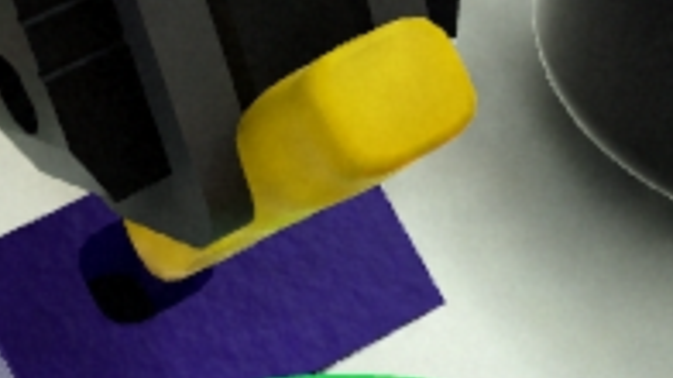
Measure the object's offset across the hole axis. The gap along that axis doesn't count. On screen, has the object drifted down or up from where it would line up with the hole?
Up
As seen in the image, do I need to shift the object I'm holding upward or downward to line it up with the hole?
downward
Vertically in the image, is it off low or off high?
High
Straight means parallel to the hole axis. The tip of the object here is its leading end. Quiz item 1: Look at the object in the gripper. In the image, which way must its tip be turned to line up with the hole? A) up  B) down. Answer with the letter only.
B
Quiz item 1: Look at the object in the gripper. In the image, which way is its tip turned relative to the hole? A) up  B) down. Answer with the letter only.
A
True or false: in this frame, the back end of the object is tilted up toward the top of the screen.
False
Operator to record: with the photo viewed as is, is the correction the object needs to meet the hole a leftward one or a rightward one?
Leftward
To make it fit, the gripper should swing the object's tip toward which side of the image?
Right
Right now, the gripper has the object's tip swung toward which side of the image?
Left
